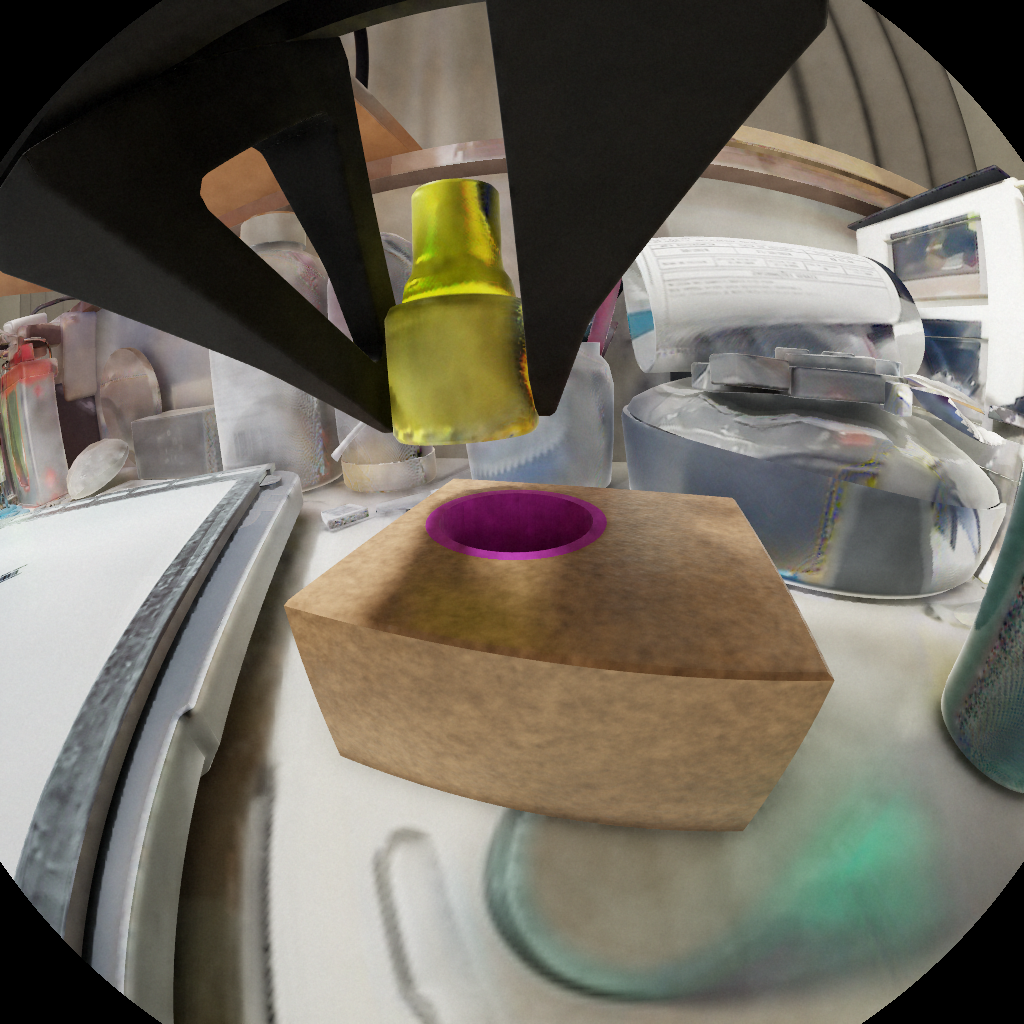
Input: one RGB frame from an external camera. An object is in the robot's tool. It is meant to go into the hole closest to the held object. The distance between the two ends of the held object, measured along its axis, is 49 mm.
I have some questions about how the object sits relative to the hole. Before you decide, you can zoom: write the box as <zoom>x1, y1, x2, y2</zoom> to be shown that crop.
<zoom>160, 60, 740, 640</zoom>
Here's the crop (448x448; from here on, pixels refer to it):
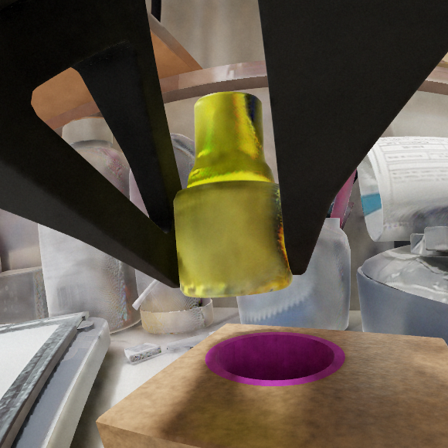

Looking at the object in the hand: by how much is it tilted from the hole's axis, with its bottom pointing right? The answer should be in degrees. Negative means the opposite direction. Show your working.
Bottom at [236, 287]
30 mm back along its center line: [229, 168]
If it were straight, that would be at [232, 168]
The difference has a component of 2.9 px left
At about 4.13 px/mm, that's 2.9 / 4.13 = 0.7 mm
Its tail end leans asin(0.7 / 30) = 1° that way, so its bottom points right
So: 1

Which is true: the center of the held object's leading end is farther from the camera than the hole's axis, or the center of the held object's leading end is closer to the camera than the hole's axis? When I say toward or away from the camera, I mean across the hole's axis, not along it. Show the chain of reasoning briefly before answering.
Bottom at [236, 287], hole at [274, 353]
Gap along the axis ≈ 15.3 mm
Pushed straight in, it lands at [239, 345]
Its miss has a component of 9.9 px farther from the camera
Scale that way ≈ 1.38 px/mm
Offset = 9.9 / 1.38 = 7.2 mm
So: farther

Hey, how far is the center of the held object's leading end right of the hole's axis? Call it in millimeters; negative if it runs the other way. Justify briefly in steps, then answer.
Bottom at [236, 287], hole at [274, 353]
Gap along the axis ≈ 15.3 mm
Pushed straight in, it lands at [239, 345]
Its miss has a component of 34.5 px left
Scale that way ≈ 3.94 px/mm
Offset = 34.5 / 3.94 = 8.8 mm
So: -8.8

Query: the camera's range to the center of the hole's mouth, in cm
8.0 cm

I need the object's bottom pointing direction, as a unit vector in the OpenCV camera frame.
[0.04, 0.94, 0.34]
